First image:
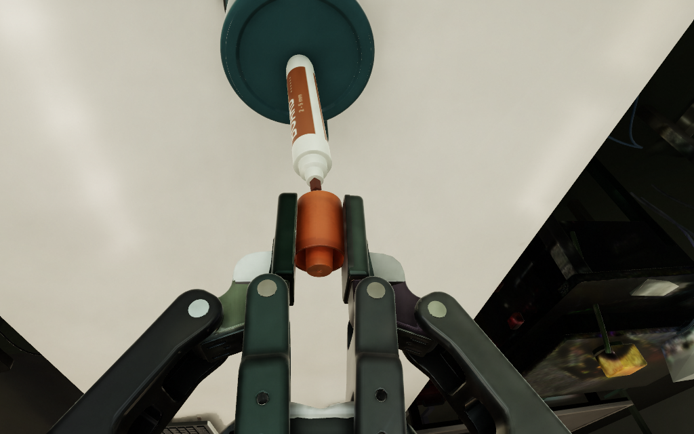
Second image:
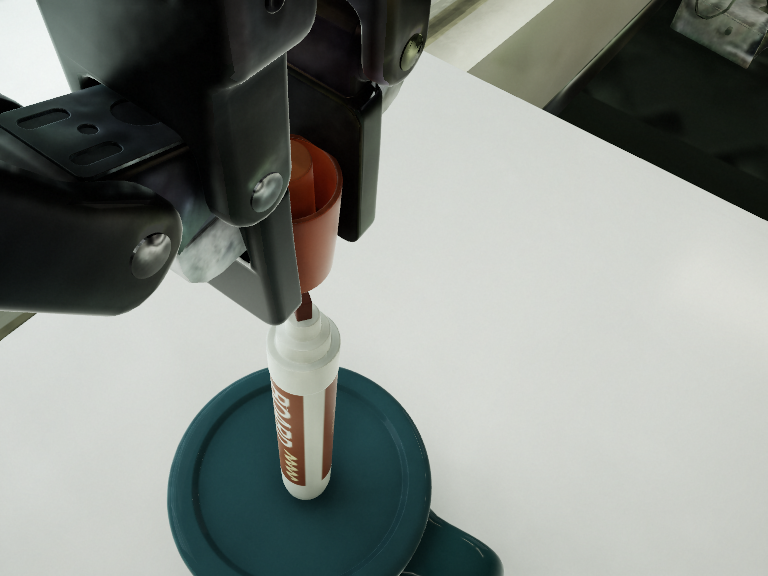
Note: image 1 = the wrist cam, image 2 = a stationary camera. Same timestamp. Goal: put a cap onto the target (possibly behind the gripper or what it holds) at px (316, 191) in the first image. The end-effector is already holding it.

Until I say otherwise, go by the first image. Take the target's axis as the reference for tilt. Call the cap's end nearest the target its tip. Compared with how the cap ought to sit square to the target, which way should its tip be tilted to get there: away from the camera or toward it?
Away from the camera

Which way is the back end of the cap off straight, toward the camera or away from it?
Away from the camera, by 4°.

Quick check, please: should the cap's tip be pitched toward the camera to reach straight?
No

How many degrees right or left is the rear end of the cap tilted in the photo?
6° left.

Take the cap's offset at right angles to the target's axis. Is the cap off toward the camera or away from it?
toward

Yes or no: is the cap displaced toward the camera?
Yes

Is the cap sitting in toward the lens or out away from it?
in
